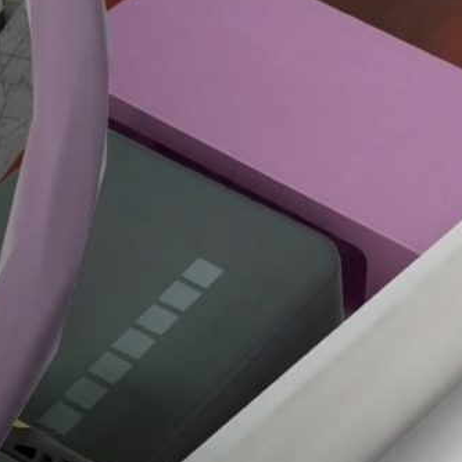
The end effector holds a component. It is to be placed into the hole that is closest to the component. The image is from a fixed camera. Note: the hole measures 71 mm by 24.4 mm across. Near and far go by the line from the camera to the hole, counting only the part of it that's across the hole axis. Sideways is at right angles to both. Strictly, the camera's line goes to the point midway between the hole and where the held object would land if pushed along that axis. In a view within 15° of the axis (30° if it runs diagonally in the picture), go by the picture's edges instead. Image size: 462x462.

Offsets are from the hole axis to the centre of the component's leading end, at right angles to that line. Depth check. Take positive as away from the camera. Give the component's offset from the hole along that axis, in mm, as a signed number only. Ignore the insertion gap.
-2.6
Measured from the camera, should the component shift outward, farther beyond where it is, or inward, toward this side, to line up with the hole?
Outward
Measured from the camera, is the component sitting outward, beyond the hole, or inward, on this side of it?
Inward
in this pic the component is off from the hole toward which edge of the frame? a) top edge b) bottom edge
a
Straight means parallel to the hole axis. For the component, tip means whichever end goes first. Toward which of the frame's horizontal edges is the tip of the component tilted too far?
Toward the top edge
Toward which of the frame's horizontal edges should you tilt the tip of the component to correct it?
Toward the bottom edge
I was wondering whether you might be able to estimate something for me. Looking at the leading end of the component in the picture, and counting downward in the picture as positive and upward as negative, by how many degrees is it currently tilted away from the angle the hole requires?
-5°
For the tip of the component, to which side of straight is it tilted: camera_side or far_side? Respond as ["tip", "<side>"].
["tip", "camera_side"]
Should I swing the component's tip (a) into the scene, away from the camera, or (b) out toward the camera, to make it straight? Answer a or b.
a
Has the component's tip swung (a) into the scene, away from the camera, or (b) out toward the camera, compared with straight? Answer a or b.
b
